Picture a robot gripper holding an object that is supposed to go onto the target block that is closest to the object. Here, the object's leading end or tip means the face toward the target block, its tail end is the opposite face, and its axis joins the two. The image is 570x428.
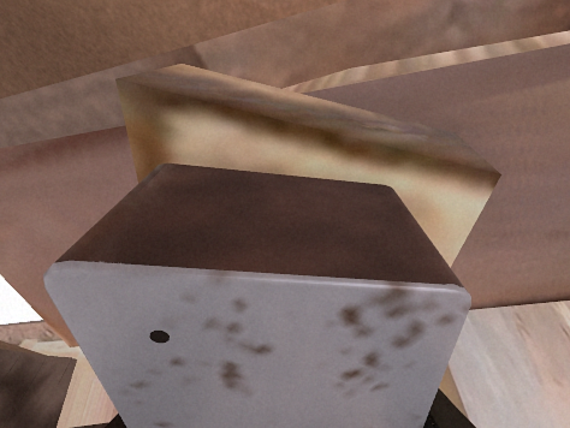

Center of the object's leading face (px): [285, 335]
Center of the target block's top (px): [289, 303]
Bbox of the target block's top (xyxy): [115, 85, 518, 409]
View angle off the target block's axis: 52.1°
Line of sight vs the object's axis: 53.7°
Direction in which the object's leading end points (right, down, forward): [-0.05, -0.47, 0.88]
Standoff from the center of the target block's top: 10 mm
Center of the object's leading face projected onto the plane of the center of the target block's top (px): [288, 310]
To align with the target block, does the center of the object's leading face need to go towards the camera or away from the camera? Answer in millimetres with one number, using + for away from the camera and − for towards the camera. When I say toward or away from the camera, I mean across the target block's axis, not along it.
-4
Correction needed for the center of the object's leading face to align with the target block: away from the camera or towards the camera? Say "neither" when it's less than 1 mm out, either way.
Towards
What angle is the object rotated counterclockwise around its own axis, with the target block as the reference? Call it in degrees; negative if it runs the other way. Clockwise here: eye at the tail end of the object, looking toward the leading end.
6.9
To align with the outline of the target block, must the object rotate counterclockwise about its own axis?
No
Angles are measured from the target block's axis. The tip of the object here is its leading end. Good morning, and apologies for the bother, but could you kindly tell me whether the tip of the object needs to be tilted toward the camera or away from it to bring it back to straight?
Toward
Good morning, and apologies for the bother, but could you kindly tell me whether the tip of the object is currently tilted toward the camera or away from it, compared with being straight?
Away
